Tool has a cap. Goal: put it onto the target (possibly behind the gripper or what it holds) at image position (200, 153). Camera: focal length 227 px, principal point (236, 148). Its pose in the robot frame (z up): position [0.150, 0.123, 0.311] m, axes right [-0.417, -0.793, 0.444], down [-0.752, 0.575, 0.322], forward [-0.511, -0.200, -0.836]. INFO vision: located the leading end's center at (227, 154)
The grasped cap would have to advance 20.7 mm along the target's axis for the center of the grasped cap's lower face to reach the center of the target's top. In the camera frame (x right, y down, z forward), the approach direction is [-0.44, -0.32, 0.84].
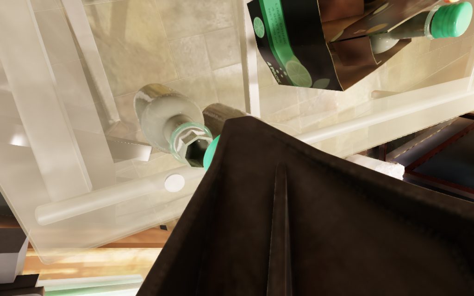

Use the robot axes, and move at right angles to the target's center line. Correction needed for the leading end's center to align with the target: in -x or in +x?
-x
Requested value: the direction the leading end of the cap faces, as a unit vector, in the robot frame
[0.27, 0.05, -0.96]
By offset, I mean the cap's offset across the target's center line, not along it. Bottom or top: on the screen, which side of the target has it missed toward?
top
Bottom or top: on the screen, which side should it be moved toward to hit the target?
bottom
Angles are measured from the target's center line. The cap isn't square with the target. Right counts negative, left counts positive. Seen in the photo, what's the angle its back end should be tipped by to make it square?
10°
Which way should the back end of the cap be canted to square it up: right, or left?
It should be canted left.
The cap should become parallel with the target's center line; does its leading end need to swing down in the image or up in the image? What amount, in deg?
down, 12°
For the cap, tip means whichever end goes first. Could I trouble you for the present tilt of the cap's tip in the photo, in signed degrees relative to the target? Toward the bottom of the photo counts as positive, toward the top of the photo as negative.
-12°
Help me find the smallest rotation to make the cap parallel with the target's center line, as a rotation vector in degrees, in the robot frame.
[-3, 16, 0]
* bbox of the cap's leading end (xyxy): [202, 129, 249, 176]
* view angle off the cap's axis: 48°
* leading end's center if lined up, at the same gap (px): (214, 168)
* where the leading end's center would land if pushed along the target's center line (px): (211, 140)
